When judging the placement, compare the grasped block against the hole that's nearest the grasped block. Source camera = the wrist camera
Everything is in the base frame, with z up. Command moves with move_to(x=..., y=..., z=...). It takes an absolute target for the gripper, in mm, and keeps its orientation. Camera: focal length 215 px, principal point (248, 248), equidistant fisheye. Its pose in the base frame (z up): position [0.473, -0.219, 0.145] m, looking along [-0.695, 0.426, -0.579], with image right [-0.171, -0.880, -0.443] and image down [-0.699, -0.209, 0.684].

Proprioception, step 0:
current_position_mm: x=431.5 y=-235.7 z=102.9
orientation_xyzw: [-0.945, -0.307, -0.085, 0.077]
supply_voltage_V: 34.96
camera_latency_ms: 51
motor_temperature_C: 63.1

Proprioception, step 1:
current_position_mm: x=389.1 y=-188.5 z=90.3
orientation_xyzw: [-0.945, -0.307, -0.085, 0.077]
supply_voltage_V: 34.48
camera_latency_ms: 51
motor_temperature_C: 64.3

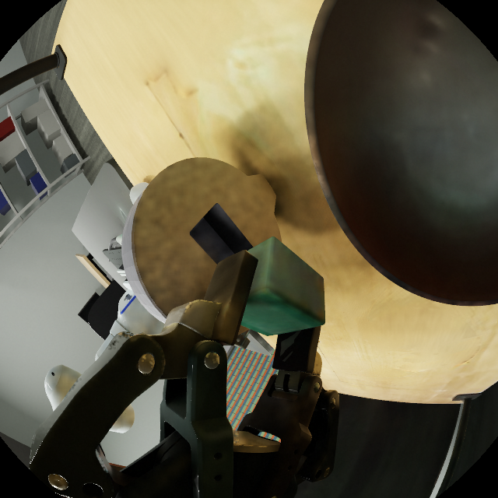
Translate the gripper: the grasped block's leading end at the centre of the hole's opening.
move_to(x=398.9, y=-163.1, z=61.3)
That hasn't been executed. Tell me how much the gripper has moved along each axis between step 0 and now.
x=-42.4 y=47.2 z=-12.6
